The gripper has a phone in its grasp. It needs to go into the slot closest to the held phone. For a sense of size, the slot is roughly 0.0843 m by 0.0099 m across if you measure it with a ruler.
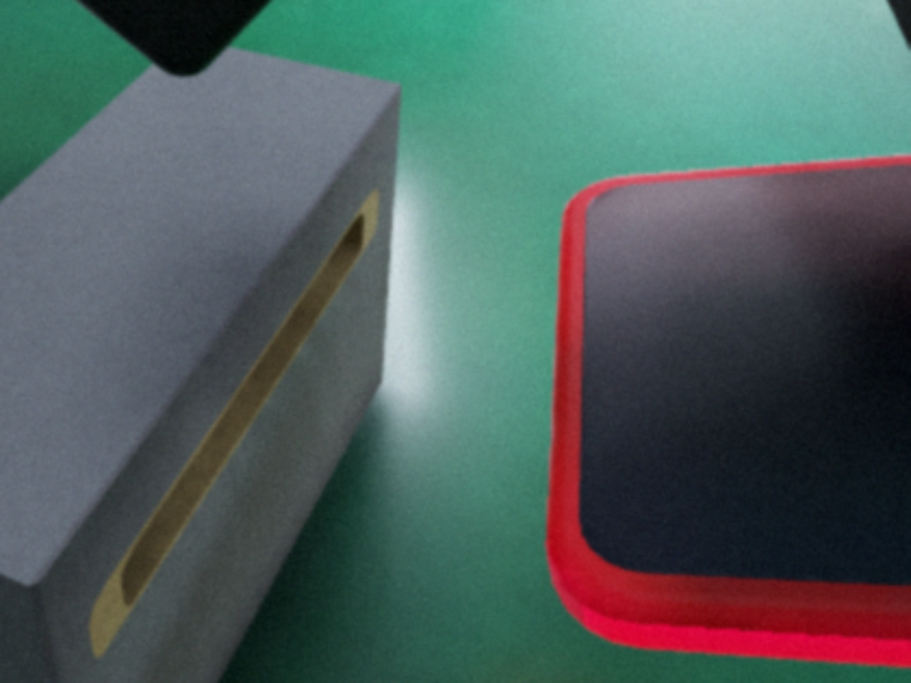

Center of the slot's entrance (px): (263,378)
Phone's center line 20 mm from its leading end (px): (710,365)
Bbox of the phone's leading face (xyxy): [541, 193, 565, 611]
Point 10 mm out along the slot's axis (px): (323,398)
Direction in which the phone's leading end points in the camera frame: [-0.92, 0.08, 0.37]
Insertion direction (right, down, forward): [-0.89, -0.24, 0.40]
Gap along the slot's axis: 0.0414 m
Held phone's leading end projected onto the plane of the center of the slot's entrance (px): (288,286)
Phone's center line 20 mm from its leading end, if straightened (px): (706,413)

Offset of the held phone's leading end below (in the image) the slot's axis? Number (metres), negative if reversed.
-0.0147

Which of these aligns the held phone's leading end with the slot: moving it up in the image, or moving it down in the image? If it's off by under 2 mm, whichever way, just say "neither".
Down

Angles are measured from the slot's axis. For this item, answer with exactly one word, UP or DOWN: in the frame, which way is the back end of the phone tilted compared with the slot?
UP

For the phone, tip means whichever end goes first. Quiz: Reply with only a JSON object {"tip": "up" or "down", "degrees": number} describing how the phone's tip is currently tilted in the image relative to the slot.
{"tip": "down", "degrees": 18.4}

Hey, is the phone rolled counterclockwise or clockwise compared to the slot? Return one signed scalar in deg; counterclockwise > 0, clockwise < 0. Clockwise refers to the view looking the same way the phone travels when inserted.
1.9

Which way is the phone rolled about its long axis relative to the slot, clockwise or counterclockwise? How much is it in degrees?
1.9 degrees counterclockwise
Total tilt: 18.5 degrees
